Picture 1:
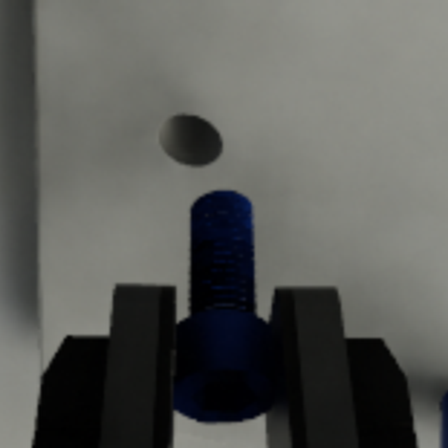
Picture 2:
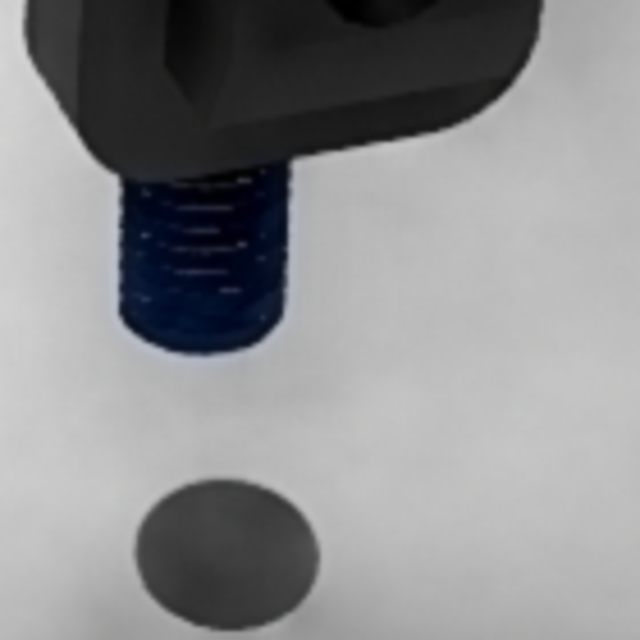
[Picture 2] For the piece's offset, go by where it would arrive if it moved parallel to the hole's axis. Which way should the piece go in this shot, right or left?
It should go right.

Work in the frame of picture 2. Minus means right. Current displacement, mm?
1 mm

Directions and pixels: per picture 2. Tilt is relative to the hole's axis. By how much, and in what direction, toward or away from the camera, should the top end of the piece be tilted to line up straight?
13.4° toward the camera

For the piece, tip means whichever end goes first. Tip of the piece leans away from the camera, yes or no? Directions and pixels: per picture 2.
No

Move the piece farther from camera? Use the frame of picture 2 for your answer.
No

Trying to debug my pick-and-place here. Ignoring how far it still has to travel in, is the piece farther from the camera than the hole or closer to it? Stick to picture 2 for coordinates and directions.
Farther

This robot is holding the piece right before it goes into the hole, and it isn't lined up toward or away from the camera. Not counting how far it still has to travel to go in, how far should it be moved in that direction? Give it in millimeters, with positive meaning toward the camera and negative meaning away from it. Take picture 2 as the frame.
+7 mm
